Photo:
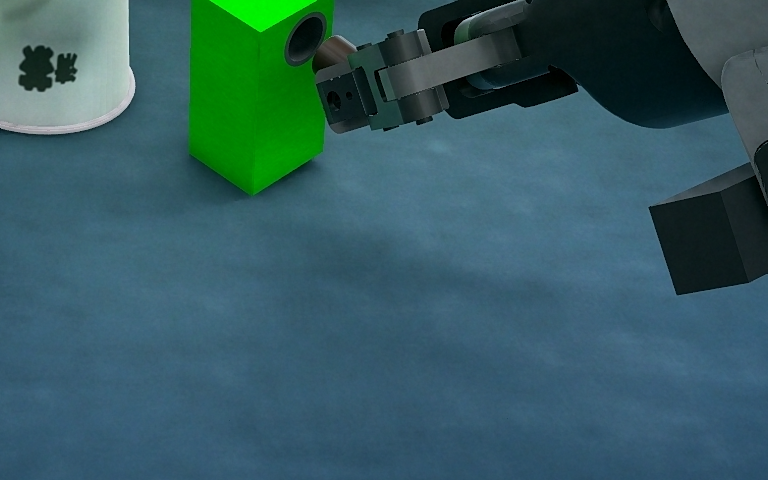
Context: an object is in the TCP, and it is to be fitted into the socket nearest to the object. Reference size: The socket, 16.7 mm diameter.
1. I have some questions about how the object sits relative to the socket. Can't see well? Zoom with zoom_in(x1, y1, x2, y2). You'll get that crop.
zoom_in(270, 0, 380, 110)
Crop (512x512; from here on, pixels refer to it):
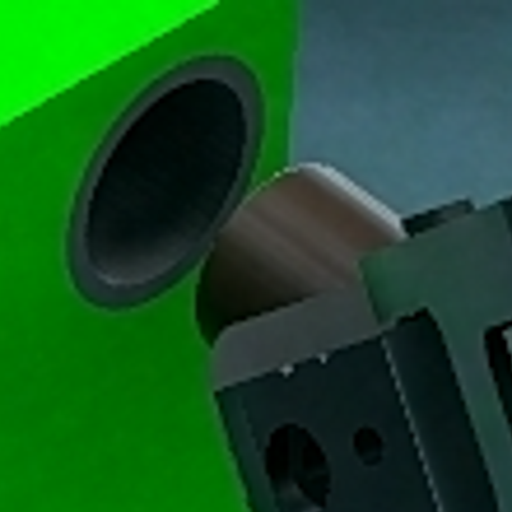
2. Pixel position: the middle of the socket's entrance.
[166, 182]
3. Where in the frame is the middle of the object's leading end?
[273, 259]
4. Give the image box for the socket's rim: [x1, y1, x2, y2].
[85, 78, 245, 285]
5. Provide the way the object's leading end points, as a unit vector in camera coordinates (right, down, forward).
[-0.68, -0.52, 0.51]
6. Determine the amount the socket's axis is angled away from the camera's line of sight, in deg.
58 deg
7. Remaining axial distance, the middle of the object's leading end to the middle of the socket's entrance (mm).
11 mm
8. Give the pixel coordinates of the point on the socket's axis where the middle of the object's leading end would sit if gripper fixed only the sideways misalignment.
[274, 250]
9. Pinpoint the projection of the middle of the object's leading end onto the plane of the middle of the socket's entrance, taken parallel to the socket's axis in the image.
[166, 192]
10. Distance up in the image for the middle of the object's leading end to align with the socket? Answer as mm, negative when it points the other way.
1
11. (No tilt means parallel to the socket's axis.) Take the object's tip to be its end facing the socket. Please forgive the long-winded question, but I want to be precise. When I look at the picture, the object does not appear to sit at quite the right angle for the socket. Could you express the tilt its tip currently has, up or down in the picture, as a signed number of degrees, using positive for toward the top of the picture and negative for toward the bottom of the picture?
+3°
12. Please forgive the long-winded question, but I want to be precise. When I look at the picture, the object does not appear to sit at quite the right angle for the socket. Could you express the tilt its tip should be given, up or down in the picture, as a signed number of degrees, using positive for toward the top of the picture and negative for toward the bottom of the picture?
-3°
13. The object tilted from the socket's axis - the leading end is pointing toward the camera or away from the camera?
away
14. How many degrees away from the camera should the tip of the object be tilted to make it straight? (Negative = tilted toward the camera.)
-4°
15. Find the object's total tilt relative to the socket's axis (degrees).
4 deg
